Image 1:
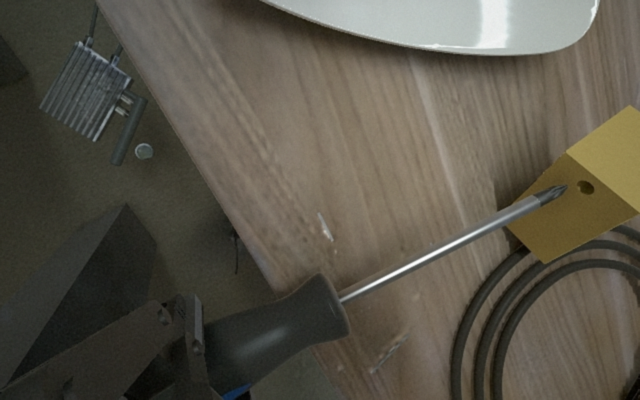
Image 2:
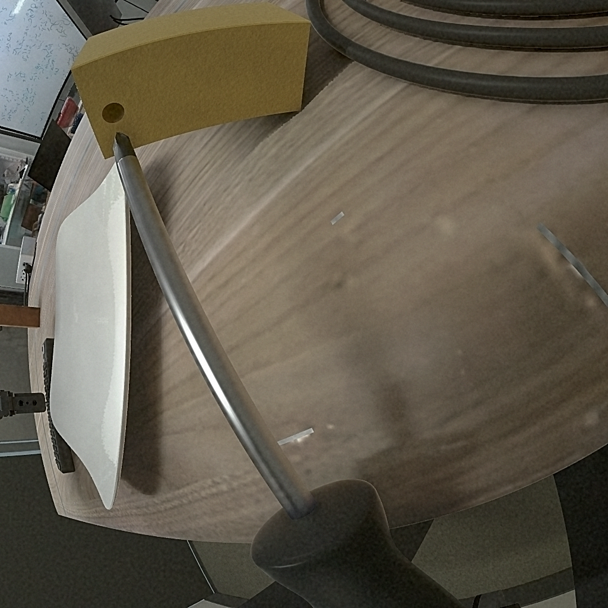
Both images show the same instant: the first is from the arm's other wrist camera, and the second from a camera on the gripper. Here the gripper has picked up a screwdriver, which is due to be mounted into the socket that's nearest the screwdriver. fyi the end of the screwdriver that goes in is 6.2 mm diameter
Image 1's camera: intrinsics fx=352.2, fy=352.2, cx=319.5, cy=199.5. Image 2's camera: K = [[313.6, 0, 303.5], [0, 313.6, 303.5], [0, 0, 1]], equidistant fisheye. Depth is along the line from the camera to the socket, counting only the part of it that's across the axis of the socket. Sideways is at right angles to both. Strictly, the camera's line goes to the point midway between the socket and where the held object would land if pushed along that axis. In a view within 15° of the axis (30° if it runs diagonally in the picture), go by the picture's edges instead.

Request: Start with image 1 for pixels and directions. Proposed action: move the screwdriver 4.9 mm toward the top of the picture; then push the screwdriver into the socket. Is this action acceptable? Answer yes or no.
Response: No. That move goes the wrong way. Tilt the screwdriver's back end 10 deg toward the bottom of the picture and 9 deg nearer to the camera, pivoting on its leading end. Shift the screwdriver 4.9 mm toward the bottom of the picture. Then push it straight in.
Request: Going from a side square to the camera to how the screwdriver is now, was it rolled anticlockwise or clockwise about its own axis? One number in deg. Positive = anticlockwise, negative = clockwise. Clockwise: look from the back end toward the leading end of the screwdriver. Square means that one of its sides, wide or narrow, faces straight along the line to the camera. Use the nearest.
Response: -17
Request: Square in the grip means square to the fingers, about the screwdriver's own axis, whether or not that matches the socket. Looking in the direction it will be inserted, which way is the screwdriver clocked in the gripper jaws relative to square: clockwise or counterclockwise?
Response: Counterclockwise
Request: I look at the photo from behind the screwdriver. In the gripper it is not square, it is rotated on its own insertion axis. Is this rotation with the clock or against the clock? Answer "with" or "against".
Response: against
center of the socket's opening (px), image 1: (585, 187)
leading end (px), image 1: (567, 185)
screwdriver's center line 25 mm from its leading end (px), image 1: (513, 212)
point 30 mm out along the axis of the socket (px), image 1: (535, 226)
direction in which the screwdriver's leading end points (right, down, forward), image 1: [0.89, -0.45, 0.00]
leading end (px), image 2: (117, 133)
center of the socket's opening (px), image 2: (113, 113)
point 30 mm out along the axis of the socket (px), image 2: (109, 167)
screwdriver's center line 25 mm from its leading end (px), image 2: (136, 188)
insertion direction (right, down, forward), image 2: [-0.40, -0.84, 0.37]
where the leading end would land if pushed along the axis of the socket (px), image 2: (118, 125)
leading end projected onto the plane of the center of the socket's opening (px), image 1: (575, 179)
